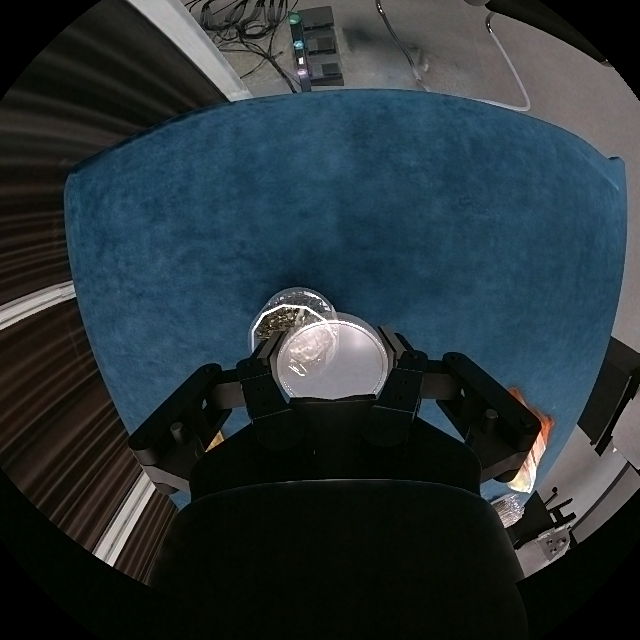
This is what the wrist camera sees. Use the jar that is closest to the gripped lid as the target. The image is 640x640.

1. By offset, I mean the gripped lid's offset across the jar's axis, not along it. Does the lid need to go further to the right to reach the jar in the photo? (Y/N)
N

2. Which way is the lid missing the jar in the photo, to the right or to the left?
It's missing it to the right.
